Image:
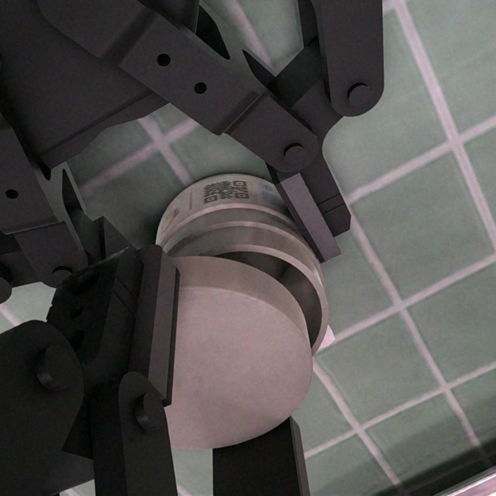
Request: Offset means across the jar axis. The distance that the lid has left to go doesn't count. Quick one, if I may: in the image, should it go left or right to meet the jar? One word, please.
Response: right

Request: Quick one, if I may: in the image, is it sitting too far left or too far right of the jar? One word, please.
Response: left

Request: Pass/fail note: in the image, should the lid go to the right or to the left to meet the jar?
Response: To the right

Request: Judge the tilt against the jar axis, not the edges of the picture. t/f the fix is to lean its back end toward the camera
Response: true

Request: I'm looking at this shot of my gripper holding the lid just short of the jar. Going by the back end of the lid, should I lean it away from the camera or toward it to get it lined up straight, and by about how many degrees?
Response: Toward the camera, 7°

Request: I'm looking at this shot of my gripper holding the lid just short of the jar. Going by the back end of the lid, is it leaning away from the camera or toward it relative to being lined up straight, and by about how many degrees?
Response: Away from the camera, 7°

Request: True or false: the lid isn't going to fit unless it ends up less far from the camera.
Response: False

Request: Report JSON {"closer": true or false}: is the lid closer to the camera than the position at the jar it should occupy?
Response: {"closer": true}

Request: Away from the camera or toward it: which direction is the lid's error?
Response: Toward the camera.
